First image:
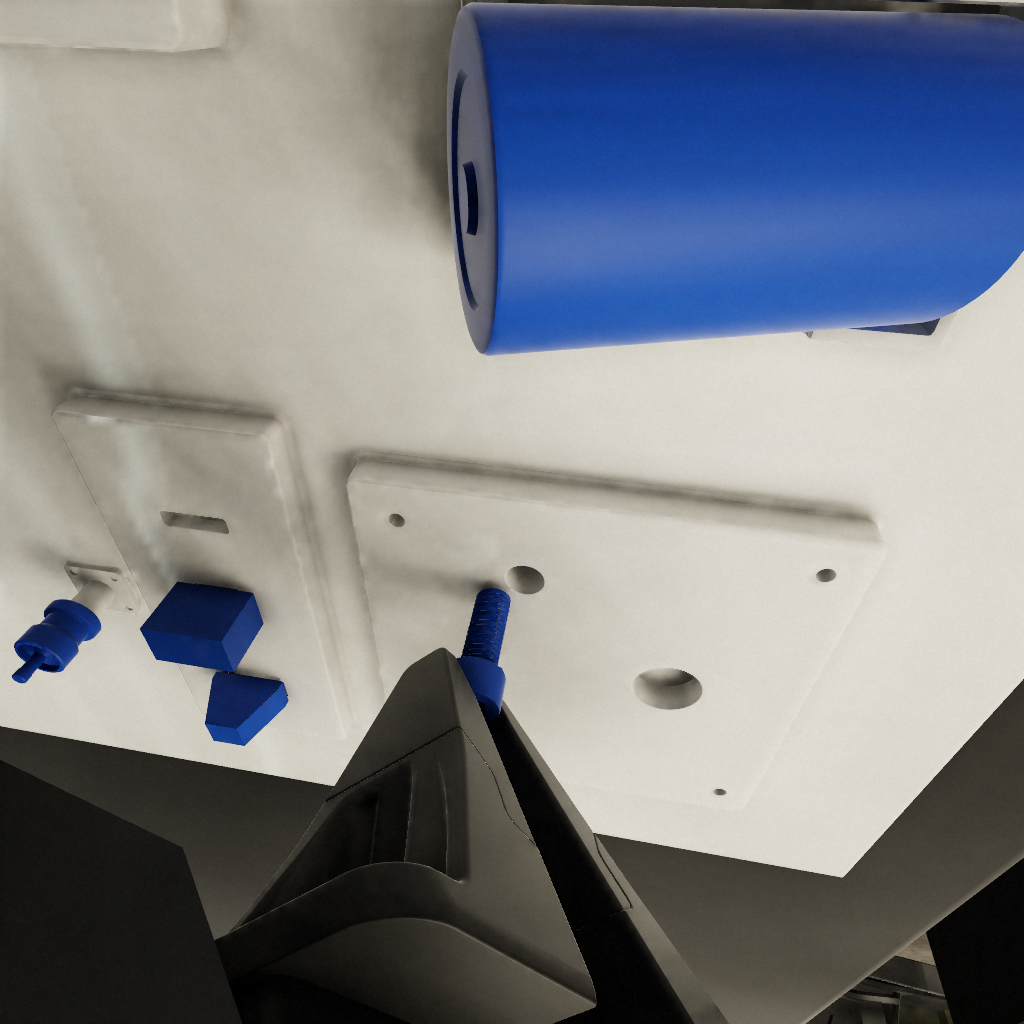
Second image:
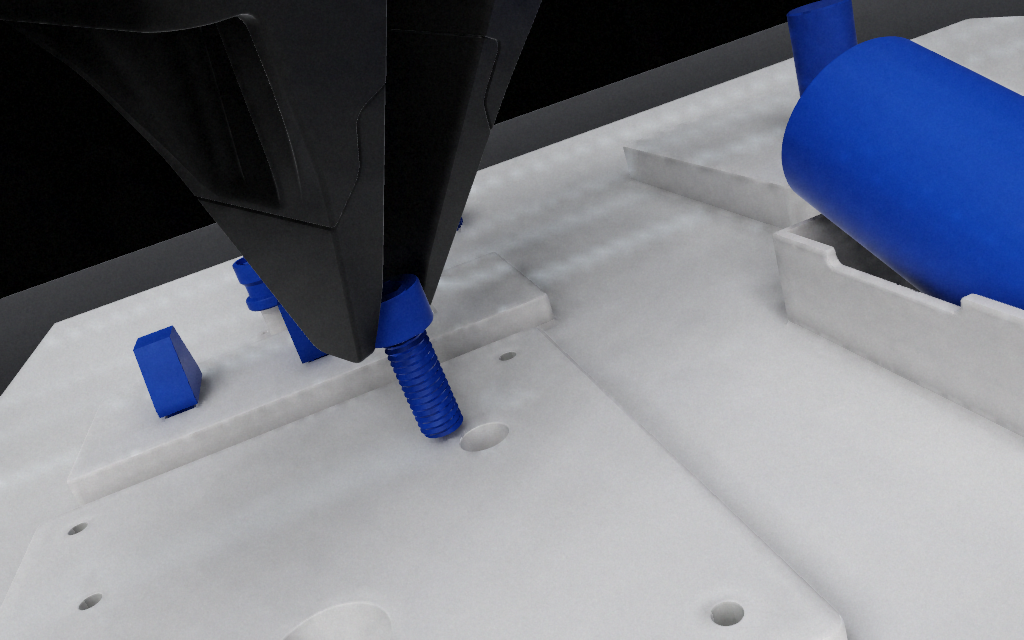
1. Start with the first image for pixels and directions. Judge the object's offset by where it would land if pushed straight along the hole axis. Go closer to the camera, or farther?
Closer.

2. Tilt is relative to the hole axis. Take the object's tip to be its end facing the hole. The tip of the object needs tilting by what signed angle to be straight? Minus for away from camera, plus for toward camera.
-3°

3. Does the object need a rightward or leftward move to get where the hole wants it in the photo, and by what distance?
Rightward, 5.9 mm

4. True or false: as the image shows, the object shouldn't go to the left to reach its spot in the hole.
True

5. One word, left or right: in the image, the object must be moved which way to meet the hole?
right
